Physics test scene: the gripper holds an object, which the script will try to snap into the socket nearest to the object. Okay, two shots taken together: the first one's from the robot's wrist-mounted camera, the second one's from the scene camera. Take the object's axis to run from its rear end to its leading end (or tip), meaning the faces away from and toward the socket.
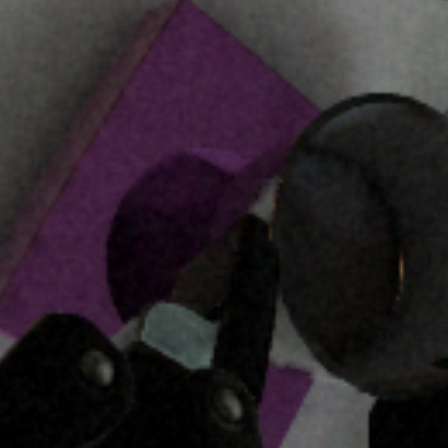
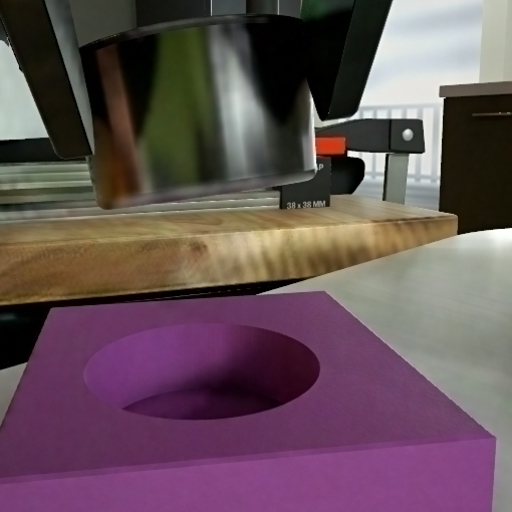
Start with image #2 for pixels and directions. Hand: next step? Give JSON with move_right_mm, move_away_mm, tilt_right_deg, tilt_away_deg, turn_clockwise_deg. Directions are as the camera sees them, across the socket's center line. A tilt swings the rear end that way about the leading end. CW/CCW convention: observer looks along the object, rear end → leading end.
{"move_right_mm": -2.3, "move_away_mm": -4.0, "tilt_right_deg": 7, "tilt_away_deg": -6, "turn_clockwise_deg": 0}
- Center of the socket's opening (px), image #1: [207, 257]
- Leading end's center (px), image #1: [310, 259]
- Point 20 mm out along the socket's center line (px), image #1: [249, 262]
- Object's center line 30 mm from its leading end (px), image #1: [402, 244]
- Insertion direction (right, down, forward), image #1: [-0.57, -0.11, 0.81]
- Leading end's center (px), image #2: [207, 195]
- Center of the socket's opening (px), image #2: [202, 362]
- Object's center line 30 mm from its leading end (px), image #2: [187, 58]
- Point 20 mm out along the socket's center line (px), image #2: [199, 276]
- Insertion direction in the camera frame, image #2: [0.03, 0.98, 0.18]
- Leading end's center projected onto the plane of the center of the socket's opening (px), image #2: [211, 355]
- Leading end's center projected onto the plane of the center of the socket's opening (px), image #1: [222, 250]

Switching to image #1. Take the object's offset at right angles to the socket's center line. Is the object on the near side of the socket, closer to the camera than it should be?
No
